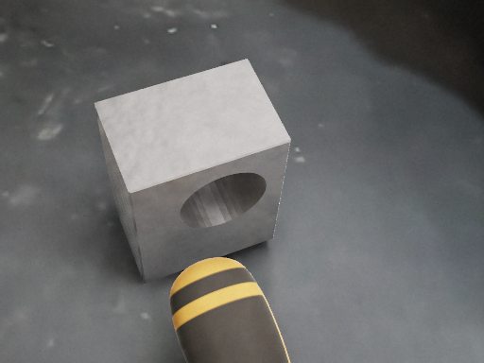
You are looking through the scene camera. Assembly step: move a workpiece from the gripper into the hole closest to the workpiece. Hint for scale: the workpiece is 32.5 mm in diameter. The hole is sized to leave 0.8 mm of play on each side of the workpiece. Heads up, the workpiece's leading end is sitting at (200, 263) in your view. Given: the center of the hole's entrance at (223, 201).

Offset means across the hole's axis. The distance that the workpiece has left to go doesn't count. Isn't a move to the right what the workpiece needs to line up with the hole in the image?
Yes

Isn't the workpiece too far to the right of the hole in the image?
No

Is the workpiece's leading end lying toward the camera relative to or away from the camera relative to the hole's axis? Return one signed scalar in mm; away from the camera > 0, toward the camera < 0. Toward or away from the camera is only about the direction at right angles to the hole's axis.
-5.1

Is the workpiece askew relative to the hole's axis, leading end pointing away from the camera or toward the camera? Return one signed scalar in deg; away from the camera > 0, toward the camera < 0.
-9

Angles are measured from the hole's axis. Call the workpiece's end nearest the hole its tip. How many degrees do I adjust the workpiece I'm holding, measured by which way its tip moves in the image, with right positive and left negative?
-2°

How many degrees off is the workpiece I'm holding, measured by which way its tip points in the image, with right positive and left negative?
2°

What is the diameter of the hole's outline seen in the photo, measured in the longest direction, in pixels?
93 px

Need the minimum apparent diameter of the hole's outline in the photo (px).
43 px

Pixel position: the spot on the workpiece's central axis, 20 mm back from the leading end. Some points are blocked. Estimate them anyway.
(221, 317)

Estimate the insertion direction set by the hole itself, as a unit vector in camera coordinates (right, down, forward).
[-0.38, -0.80, 0.47]

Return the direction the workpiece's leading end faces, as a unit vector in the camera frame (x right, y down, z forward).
[-0.37, -0.87, 0.33]

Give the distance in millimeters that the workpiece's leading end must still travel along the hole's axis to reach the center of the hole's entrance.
20.9 mm

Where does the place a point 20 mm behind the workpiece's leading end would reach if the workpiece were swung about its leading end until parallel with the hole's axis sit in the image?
(221, 314)

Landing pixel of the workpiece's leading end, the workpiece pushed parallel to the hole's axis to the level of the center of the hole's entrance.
(179, 213)

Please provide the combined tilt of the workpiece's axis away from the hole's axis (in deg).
9°
